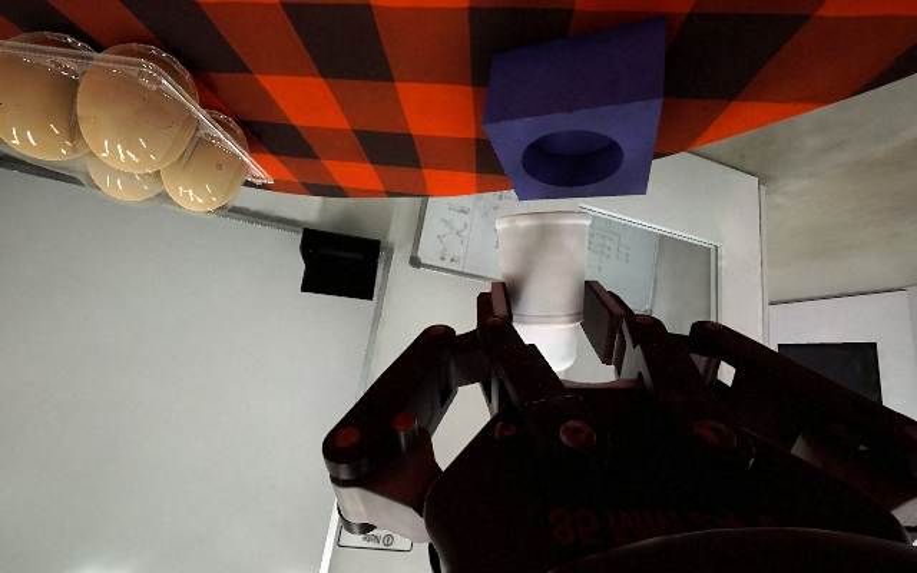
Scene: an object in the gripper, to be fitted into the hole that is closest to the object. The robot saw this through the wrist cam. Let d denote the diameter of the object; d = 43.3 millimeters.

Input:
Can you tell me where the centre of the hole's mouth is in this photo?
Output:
(570, 162)
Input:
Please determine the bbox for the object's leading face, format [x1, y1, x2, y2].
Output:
[495, 210, 591, 222]
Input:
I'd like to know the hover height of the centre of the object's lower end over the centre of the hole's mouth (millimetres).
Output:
26.8 mm
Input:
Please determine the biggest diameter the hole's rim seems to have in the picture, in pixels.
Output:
103 px
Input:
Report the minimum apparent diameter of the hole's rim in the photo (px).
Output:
57 px
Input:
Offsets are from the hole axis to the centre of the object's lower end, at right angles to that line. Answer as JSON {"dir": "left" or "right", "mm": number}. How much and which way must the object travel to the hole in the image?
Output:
{"dir": "right", "mm": 10.2}
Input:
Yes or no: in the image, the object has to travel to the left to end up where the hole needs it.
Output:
No
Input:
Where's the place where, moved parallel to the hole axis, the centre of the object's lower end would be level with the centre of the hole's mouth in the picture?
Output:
(547, 166)
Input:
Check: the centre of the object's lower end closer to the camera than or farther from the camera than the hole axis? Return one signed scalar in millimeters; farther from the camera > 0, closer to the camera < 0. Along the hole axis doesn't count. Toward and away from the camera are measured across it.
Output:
3.5
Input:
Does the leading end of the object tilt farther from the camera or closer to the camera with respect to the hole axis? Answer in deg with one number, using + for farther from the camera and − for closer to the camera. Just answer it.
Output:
-19.1
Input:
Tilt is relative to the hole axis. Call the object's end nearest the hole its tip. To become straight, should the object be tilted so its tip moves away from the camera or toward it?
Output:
It should be tilted so its tip moves away from the camera.
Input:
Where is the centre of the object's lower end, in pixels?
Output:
(541, 217)
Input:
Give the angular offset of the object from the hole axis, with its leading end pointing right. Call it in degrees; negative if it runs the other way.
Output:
-6.5
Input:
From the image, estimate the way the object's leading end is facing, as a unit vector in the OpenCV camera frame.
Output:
[-0.03, -1.00, -0.08]
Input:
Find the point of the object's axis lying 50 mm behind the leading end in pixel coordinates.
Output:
(543, 322)
